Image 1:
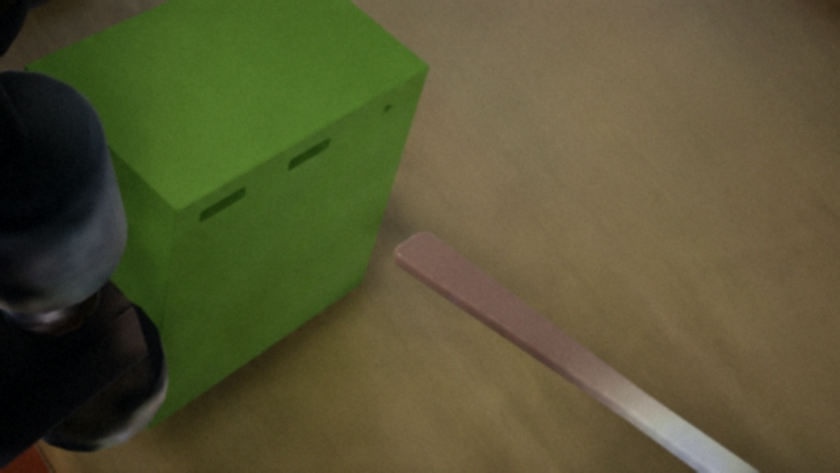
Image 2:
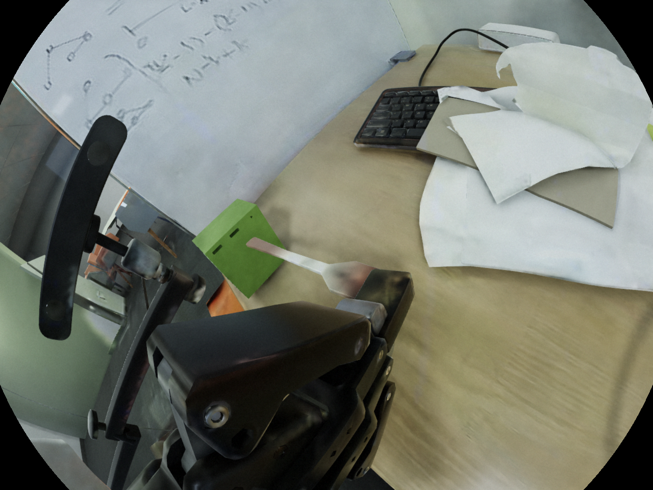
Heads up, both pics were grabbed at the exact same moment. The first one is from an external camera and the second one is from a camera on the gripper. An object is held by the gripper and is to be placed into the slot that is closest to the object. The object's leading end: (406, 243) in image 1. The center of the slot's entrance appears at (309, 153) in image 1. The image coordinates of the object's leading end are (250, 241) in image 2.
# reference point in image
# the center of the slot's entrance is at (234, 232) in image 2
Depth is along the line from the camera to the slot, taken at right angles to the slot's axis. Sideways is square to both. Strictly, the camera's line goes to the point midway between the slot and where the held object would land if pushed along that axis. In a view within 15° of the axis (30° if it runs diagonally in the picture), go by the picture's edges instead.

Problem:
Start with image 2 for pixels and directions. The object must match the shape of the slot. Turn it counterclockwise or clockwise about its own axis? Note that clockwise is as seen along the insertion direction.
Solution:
counterclockwise

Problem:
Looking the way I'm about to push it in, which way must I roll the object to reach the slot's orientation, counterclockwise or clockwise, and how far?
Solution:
Counterclockwise, 5°.

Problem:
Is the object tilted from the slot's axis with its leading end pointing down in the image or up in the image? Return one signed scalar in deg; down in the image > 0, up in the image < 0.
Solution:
4

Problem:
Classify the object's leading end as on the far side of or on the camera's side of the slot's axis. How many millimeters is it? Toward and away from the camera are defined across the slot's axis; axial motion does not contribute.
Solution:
far side, 3.3 mm

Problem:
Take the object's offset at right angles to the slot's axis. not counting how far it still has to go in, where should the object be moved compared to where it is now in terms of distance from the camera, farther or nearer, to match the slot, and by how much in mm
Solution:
nearer, 3.3 mm

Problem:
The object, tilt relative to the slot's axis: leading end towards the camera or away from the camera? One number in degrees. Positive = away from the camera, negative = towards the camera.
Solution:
6

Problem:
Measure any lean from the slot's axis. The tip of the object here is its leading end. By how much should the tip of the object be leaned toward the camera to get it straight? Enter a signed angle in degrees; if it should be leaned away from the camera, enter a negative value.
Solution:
6°

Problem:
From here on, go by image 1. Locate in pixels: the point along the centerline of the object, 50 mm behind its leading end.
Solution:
(598, 379)

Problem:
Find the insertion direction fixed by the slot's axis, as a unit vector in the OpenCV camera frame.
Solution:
[-0.71, -0.63, 0.32]

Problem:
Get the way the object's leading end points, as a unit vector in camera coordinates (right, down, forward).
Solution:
[-0.75, -0.53, 0.39]

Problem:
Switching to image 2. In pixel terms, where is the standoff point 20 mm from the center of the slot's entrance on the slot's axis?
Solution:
(243, 237)

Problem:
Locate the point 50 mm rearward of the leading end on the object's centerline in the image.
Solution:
(278, 252)

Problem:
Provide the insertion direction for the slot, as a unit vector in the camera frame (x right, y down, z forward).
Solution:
[-0.71, -0.28, 0.64]

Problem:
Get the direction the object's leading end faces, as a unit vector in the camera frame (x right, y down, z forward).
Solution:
[-0.68, -0.18, 0.71]

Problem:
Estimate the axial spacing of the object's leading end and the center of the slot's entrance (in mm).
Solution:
28.7 mm

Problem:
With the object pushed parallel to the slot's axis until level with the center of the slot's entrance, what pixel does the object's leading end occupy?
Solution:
(237, 233)

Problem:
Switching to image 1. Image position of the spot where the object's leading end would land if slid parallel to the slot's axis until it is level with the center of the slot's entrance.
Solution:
(312, 160)
